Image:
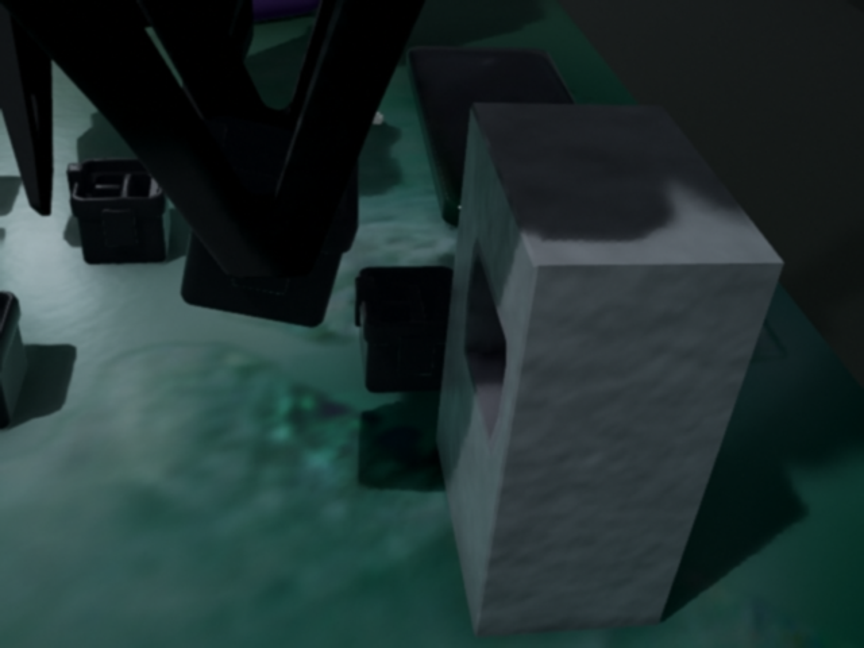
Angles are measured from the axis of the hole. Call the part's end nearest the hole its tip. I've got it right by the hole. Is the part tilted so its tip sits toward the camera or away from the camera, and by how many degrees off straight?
Tip away from the camera, 4°

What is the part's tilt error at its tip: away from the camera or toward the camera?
The tip is off by 4° away from the camera.

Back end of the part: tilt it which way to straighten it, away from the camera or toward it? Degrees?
Away from the camera, 4°

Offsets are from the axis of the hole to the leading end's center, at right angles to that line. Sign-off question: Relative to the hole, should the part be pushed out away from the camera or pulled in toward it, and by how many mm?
Out away from the camera, 3 mm

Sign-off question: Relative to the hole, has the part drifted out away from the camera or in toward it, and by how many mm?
In toward the camera, 3 mm

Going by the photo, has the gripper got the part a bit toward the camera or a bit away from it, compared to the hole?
A bit toward the camera, 3 mm.

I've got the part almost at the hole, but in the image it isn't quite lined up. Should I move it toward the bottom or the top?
bottom

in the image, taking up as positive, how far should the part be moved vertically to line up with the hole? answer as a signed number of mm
-21 mm

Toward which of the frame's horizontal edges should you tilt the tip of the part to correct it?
Toward the top edge

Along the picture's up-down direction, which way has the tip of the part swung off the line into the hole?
Downward
